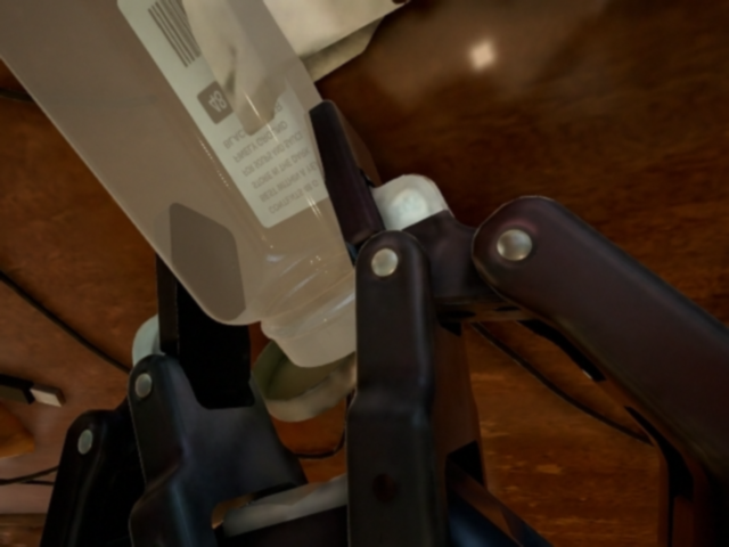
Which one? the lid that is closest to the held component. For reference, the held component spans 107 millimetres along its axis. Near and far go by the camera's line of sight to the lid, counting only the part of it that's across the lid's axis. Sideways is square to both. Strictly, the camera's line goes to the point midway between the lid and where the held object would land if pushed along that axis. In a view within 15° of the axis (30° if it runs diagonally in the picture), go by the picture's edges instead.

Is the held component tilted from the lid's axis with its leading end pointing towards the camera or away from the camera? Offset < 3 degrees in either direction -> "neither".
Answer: Towards
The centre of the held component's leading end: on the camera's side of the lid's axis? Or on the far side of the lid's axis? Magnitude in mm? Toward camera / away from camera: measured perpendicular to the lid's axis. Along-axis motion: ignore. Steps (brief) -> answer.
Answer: Leading end at (343, 321), lid at (305, 348)
Gap along the axis ≈ 12.2 mm
Pushed straight in, it lands at (363, 350)
Its miss has a component of 36.1 px towards the camera
Scale that way ≈ 1.65 px/mm
Offset = 36.1 / 1.65 = 21.9 mm
Answer: Camera's side, 21.9 mm
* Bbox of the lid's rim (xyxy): [252, 307, 359, 398]
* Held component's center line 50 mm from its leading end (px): (241, 162)
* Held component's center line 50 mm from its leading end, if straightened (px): (240, 162)
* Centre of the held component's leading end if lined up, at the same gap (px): (286, 322)
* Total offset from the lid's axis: 26.2 mm
